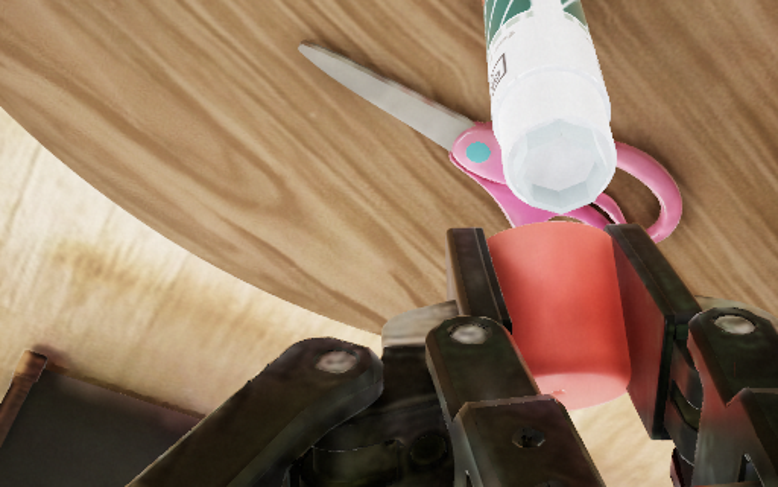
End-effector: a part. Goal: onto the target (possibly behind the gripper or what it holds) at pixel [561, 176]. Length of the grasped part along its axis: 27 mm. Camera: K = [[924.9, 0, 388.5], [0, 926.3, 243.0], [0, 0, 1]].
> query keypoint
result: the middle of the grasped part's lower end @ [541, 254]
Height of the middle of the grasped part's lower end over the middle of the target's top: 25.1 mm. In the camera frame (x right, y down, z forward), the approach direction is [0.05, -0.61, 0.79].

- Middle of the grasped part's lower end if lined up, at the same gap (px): [575, 252]
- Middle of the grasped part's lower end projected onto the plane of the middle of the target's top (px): [531, 178]
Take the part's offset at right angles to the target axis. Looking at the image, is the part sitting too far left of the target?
Yes
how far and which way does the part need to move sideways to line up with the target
6.0 mm right
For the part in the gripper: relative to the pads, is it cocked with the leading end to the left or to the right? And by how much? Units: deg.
Left, 0.2°
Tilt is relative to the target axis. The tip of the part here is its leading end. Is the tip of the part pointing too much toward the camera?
Yes
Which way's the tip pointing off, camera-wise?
Toward the camera.
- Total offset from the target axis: 6.1 mm
